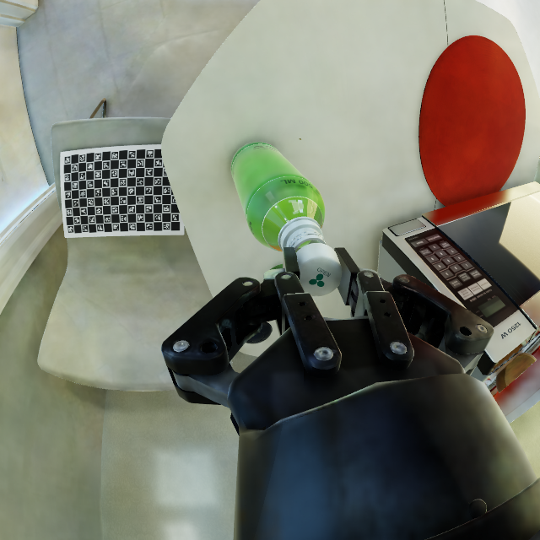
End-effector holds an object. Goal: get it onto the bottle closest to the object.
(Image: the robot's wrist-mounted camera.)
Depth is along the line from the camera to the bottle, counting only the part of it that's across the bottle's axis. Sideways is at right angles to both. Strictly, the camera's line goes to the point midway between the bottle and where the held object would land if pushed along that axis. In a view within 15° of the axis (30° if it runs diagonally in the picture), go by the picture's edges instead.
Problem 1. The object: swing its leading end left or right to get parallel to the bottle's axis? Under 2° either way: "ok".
Left
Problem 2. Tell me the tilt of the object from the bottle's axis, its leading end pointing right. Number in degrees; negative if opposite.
+8
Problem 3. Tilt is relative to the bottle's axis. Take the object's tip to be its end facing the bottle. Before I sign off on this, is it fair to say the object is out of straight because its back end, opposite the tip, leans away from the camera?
No
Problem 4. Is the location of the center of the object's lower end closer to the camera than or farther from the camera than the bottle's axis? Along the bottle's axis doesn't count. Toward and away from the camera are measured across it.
Farther
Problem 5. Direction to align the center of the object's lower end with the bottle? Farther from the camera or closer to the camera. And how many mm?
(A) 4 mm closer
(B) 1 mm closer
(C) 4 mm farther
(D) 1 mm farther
A
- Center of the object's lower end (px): (314, 262)
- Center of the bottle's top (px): (309, 253)
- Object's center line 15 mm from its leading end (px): (318, 275)
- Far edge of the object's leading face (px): (323, 279)
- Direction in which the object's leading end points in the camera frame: [0.00, -0.55, 0.83]
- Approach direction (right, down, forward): [-0.22, -0.62, 0.76]
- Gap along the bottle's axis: 6 mm
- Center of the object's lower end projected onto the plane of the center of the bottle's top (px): (311, 257)
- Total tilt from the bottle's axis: 14°
